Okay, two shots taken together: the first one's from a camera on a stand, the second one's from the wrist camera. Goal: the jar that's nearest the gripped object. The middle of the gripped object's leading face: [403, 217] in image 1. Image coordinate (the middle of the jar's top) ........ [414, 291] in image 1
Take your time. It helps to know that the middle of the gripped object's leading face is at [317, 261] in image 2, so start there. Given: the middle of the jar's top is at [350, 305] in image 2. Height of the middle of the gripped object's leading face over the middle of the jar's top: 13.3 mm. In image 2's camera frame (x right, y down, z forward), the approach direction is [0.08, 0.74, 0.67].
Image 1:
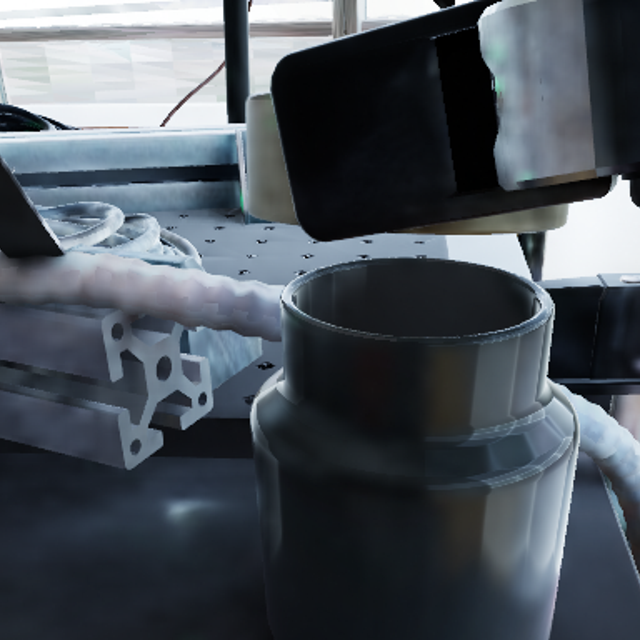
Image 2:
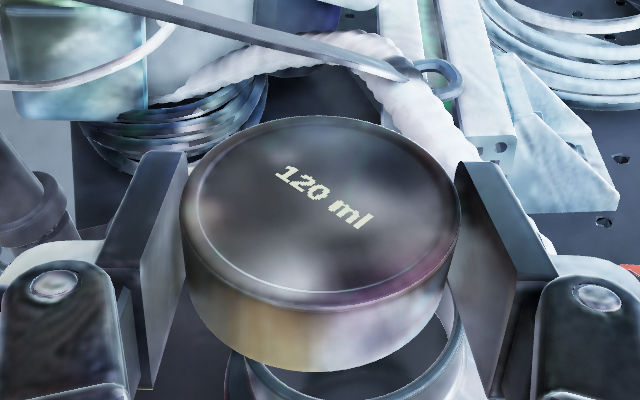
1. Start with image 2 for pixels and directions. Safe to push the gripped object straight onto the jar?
Not yet. Swing the gripped object's upper end 8.2° left, pivoting on its bottom. Shift the gripped object 6 mm right and 1 mm to the near side. Then push it straight on.
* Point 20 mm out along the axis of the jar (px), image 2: [345, 235]
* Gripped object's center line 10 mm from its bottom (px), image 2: [320, 222]
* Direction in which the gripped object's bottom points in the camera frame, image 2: [-0.06, 0.75, 0.66]
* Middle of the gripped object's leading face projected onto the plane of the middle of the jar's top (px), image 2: [322, 305]
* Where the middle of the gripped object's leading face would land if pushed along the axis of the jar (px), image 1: [401, 301]

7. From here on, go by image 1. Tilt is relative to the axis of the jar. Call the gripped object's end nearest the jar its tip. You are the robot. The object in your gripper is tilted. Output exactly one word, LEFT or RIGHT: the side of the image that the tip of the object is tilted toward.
LEFT

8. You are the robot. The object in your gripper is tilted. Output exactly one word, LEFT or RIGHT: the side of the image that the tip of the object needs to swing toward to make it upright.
RIGHT
